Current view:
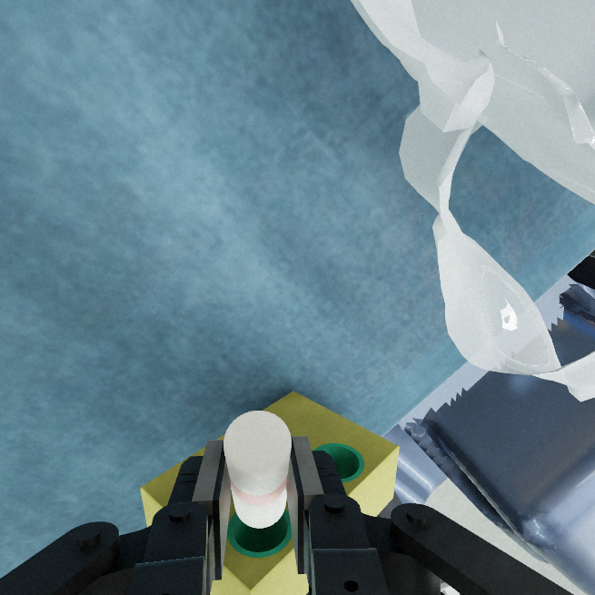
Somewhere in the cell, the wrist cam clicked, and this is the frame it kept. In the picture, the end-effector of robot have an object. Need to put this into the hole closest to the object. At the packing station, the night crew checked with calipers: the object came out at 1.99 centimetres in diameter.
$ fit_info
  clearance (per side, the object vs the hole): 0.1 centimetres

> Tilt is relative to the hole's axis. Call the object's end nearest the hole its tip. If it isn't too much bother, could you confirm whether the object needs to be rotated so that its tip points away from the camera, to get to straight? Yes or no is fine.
No
